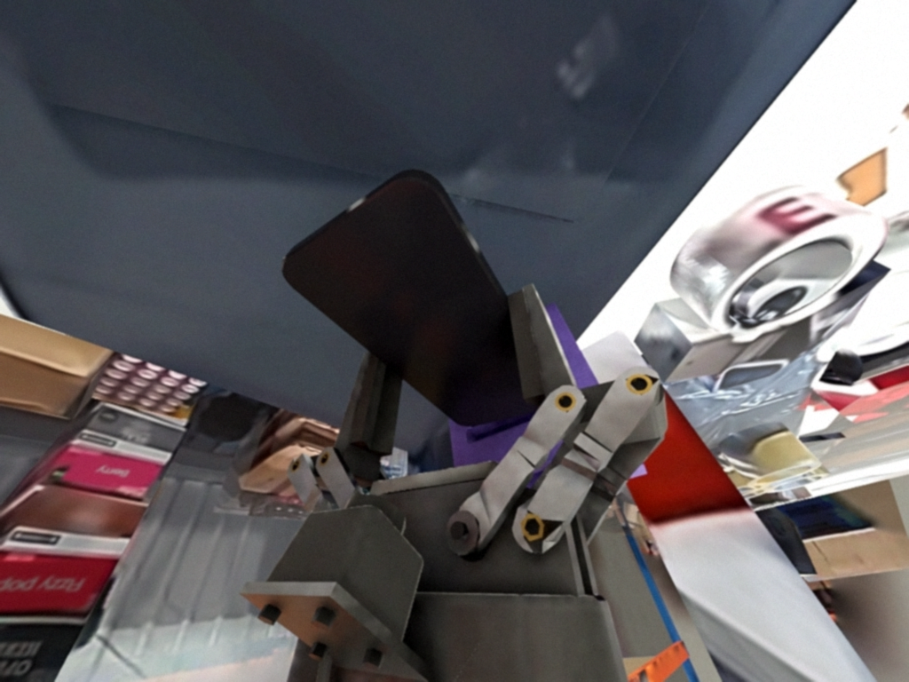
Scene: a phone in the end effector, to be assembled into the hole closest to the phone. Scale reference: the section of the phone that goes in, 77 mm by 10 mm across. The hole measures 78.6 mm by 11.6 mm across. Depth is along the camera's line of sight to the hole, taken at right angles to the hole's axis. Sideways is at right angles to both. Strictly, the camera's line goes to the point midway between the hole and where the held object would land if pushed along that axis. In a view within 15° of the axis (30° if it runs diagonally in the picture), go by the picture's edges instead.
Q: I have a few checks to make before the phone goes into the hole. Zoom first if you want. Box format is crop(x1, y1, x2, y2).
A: crop(280, 110, 660, 490)
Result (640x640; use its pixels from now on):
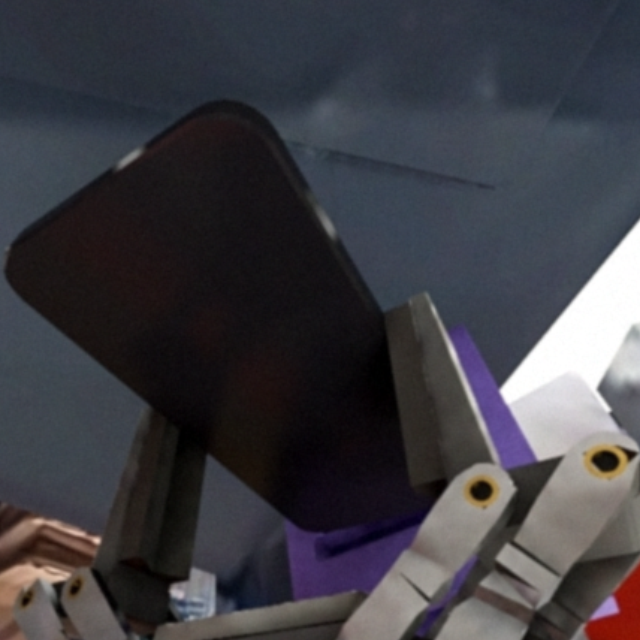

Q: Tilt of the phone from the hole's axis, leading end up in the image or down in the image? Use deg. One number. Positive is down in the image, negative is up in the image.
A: 3

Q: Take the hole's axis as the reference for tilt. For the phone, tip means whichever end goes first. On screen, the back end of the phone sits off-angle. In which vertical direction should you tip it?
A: Down

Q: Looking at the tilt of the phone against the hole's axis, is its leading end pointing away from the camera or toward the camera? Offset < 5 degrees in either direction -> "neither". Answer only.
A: neither

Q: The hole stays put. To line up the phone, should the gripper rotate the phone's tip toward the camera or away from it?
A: Rotate the tip 3° away from the camera.

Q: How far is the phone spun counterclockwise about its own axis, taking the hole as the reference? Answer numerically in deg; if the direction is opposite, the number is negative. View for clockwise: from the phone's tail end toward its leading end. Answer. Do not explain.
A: -8

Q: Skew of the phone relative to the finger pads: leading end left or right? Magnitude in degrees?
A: 0 degrees

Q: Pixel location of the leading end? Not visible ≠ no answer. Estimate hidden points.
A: (388, 509)

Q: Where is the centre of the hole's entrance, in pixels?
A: (393, 520)

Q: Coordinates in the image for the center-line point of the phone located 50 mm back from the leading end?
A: (332, 446)

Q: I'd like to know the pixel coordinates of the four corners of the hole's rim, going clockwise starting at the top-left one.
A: (313, 538), (477, 474), (487, 498), (316, 563)

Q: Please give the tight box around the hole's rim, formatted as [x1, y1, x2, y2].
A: [313, 474, 487, 563]

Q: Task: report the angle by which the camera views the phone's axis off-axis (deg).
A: 35 degrees

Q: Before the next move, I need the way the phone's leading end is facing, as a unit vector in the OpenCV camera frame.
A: [0.51, 0.60, 0.62]

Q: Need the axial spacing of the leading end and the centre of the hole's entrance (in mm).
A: 8.8 mm

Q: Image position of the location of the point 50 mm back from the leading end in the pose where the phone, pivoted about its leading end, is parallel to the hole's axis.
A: (331, 454)

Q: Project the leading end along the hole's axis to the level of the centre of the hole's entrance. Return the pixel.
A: (396, 517)
